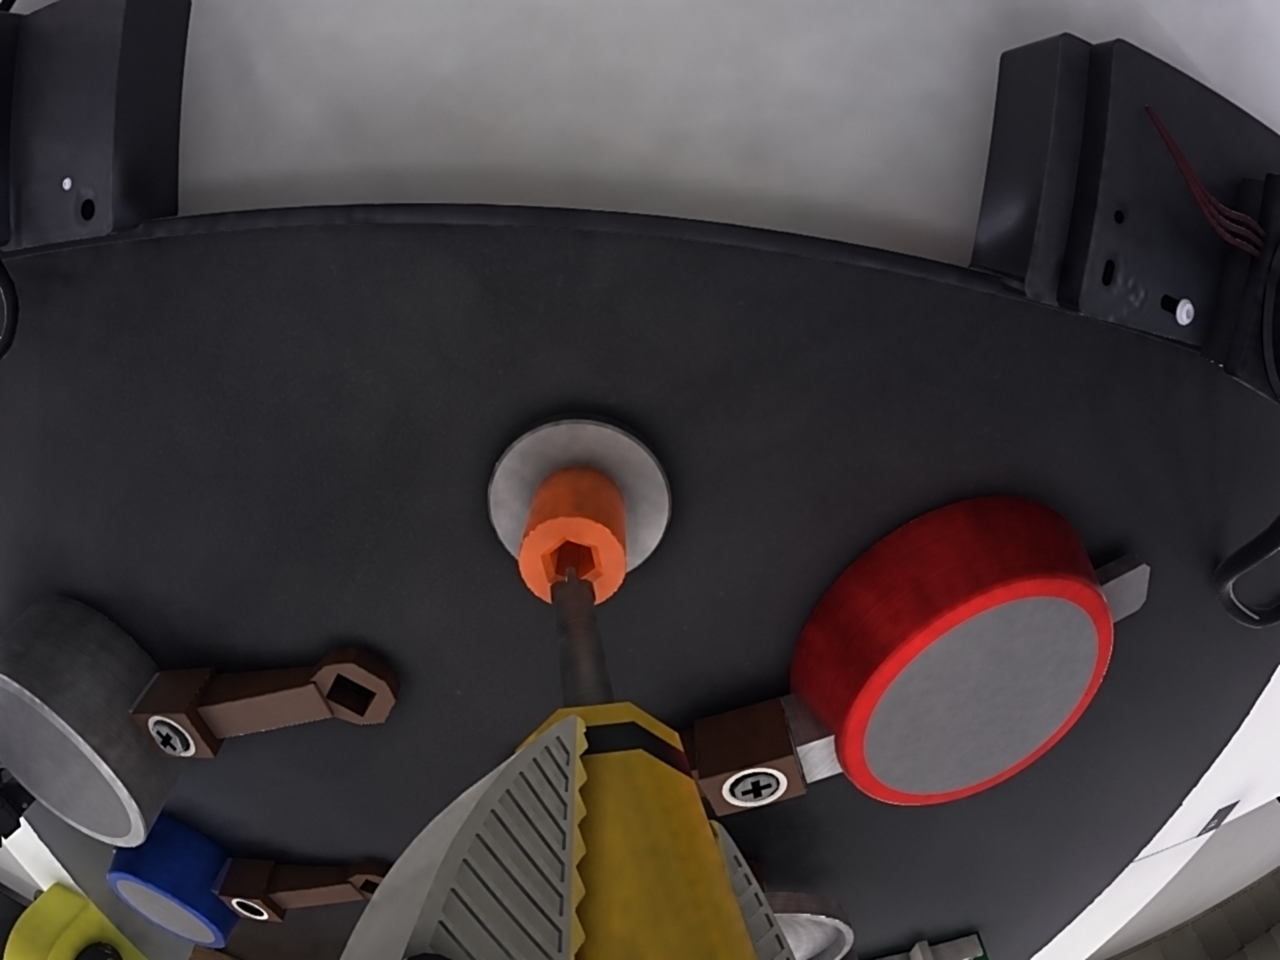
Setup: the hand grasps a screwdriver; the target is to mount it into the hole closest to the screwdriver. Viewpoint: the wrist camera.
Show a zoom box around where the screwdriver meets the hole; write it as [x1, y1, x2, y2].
[480, 480, 690, 690]
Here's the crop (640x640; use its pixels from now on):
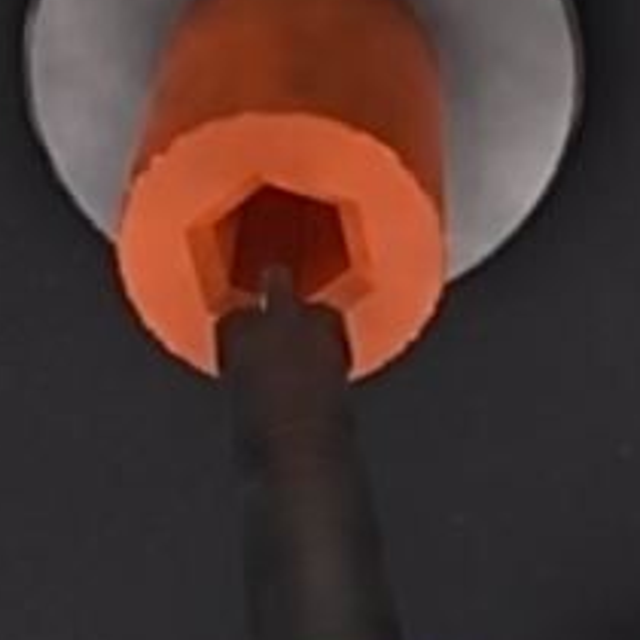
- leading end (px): (277, 314)
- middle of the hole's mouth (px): (280, 258)
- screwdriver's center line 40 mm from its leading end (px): (319, 596)
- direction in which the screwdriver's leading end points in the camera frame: [-0.16, -0.28, 0.95]
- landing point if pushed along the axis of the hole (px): (286, 237)

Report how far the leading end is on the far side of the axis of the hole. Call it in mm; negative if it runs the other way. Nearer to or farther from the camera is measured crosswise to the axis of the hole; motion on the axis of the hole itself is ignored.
-2.2

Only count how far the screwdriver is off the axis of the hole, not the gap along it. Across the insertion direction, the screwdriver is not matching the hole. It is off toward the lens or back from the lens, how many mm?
Toward the lens, 2.2 mm.

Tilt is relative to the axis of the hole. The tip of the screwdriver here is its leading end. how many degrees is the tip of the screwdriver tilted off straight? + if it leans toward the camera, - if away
-9°

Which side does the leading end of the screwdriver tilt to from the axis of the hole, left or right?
left

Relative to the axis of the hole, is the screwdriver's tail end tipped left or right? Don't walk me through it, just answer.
right
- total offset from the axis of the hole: 2.2 mm
